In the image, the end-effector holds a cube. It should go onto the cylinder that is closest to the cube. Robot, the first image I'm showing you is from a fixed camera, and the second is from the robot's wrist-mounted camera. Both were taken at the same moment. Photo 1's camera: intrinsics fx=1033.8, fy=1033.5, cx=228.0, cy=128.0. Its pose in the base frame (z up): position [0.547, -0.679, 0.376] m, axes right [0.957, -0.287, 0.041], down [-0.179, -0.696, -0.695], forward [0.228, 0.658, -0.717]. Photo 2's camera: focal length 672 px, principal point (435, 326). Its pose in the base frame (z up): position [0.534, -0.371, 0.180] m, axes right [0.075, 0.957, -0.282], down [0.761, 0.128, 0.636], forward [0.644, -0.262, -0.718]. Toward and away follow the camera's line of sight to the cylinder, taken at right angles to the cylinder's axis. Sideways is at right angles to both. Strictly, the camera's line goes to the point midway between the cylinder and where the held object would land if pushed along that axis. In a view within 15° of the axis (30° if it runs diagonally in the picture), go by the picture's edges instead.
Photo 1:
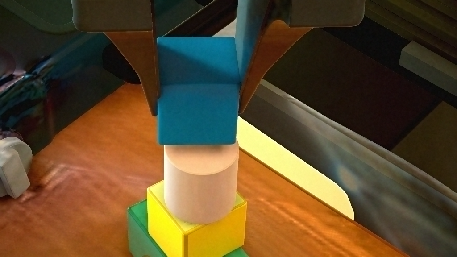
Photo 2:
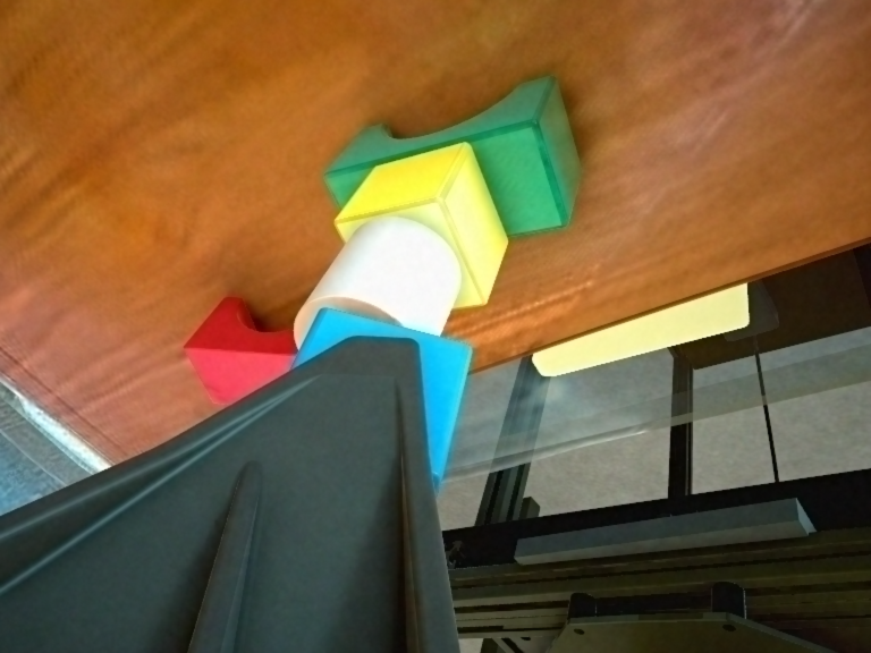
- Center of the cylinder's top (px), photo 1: (201, 146)
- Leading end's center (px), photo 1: (195, 120)
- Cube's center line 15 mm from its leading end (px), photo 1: (196, 89)
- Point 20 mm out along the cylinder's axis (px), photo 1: (202, 108)
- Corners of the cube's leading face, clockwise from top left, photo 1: (157, 96), (231, 95), (236, 145), (157, 145)
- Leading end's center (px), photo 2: (388, 376)
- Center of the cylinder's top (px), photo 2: (357, 352)
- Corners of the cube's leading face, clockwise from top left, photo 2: (319, 304), (474, 343), (448, 439), (315, 404)
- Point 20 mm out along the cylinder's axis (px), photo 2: (317, 424)
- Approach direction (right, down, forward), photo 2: [0.28, -0.64, 0.72]
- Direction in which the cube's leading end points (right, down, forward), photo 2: [0.20, -0.66, 0.72]
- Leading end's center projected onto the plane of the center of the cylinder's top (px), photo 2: (397, 357)
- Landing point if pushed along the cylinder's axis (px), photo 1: (195, 130)
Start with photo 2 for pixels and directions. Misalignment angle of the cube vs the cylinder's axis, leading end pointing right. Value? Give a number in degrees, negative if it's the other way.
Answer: -5
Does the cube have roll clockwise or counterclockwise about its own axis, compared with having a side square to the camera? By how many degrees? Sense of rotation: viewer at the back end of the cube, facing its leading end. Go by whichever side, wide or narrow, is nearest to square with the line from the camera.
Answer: 7° counterclockwise
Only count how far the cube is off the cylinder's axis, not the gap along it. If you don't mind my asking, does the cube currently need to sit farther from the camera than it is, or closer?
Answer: farther
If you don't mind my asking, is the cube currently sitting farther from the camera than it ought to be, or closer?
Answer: closer
